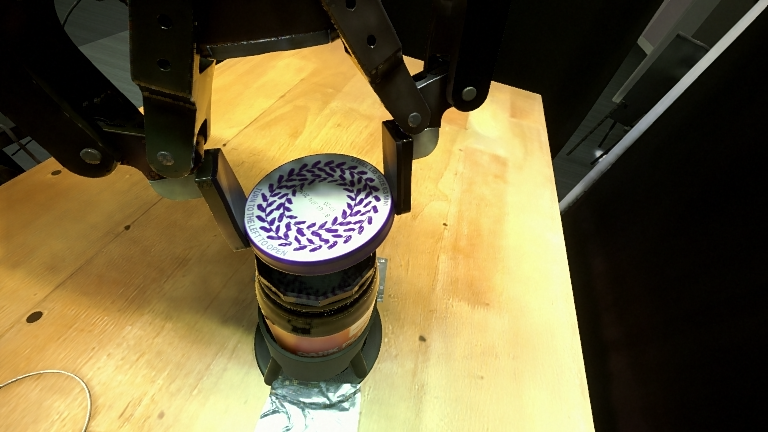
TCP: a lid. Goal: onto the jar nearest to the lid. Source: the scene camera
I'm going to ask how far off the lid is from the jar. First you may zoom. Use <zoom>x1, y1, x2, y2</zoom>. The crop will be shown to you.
<zoom>200, 160, 430, 390</zoom>
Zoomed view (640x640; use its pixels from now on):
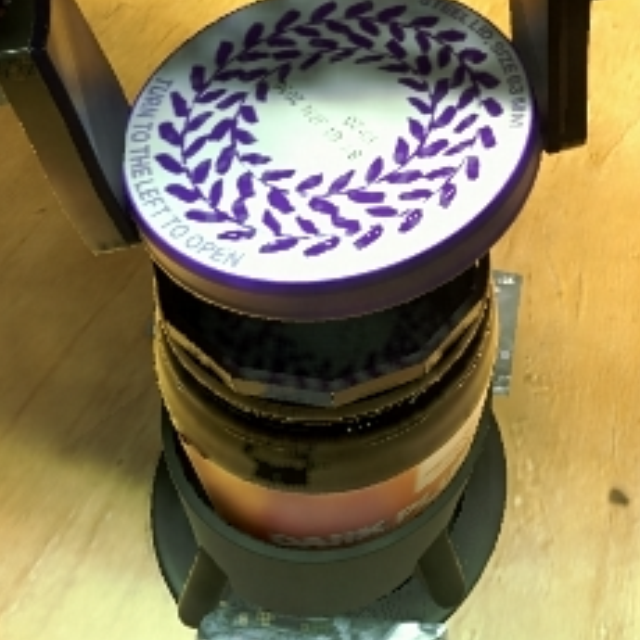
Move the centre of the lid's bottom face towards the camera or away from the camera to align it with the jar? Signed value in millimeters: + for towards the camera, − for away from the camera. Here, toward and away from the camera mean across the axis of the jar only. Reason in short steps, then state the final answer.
Bottom at (340, 140), jar at (328, 232)
Gap along the axis ≈ 20.3 mm
Pushed straight on, it lands at (342, 211)
Its miss has a component of 19.7 px away from the camera
Scale that way ≈ 4.55 px/mm
Offset = 19.7 / 4.55 = 4.3 mm
Final answer: 4.3
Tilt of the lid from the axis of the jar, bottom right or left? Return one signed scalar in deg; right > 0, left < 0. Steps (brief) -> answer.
Bottom at (340, 140)
10 mm back along its center line: (328, 98)
If it were straight, that would be at (339, 99)
The difference has a component of 10.7 px left
At about 6.62 px/mm, that's 10.7 / 6.62 = 1.6 mm
Its upper end leans asin(1.6 / 10) = 9° that way, so its bottom points right
Final answer: 9
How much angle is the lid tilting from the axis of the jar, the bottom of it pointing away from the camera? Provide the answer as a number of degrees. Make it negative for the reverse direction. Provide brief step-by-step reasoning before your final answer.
If it were straight, the lid would be seen about 40° from end-on
It's seen about 43° from end-on
Its upper end leans 43 - 40 = 3° away from the camera, so its bottom points towards the camera
Final answer: -3
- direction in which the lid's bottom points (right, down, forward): [0.02, 0.64, 0.77]
